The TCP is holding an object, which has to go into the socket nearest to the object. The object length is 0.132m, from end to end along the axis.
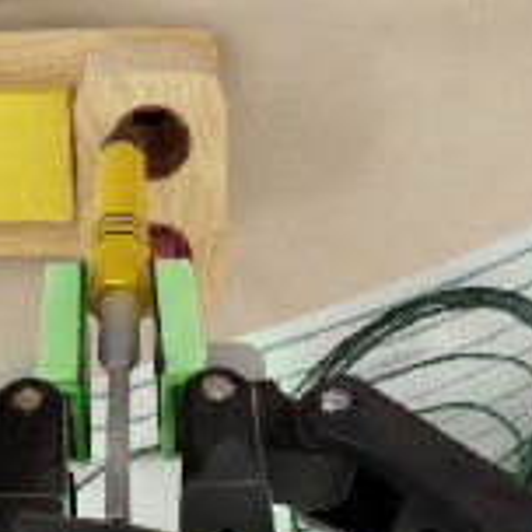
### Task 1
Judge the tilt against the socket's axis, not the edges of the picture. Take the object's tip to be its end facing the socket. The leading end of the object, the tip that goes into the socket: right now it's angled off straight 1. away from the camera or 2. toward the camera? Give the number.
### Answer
2
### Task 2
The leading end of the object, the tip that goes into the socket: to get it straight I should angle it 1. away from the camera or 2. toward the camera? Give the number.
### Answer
1
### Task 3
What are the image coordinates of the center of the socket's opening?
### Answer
(151, 143)
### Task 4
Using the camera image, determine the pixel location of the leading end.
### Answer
(121, 150)
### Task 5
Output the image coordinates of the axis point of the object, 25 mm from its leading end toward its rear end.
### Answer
(120, 191)
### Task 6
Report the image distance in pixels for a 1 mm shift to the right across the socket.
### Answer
3.3
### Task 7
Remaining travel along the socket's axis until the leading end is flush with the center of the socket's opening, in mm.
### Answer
Can't tell exactly from this far: probably 5 to 29 mm. A closer look would help.
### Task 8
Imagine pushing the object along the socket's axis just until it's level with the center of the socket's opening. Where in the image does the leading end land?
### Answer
(121, 143)
